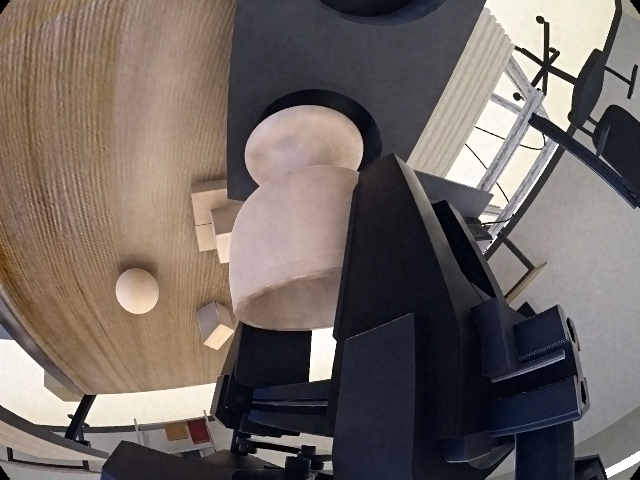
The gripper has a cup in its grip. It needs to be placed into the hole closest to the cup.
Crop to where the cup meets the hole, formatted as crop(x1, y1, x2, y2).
crop(80, 0, 470, 390)
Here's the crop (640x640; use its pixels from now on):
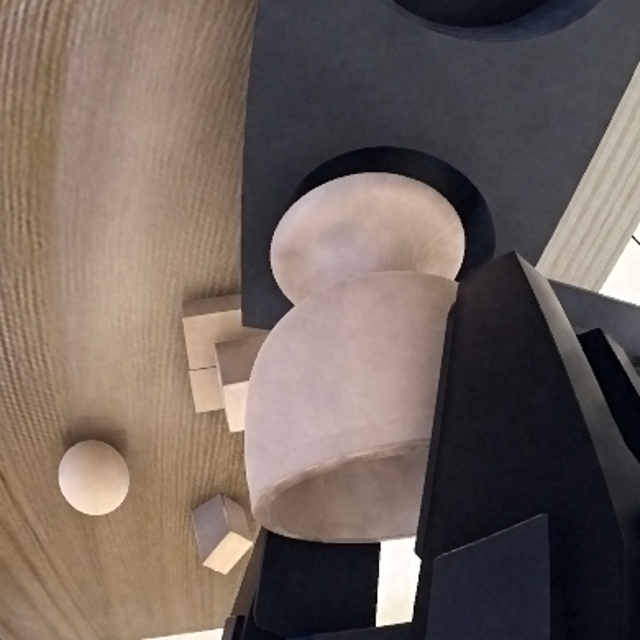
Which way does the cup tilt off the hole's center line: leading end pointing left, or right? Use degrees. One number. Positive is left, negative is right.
11
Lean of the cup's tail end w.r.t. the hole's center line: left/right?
right
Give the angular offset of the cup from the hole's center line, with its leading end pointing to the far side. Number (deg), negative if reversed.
-6
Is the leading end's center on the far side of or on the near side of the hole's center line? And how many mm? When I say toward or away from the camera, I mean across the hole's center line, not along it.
near side, 4 mm
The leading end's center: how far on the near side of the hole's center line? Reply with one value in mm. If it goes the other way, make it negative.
4
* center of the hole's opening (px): (386, 247)
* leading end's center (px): (368, 252)
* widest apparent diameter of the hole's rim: 215 px
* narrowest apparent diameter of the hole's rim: 177 px
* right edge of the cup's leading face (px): (460, 253)
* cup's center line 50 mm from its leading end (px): (401, 463)
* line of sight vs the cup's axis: 41 degrees
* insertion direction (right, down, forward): [0.04, -0.79, 0.61]
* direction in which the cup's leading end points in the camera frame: [-0.14, -0.85, 0.51]
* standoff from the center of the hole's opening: 8 mm
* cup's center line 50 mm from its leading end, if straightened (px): (341, 448)
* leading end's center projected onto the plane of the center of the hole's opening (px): (371, 232)
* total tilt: 12 degrees
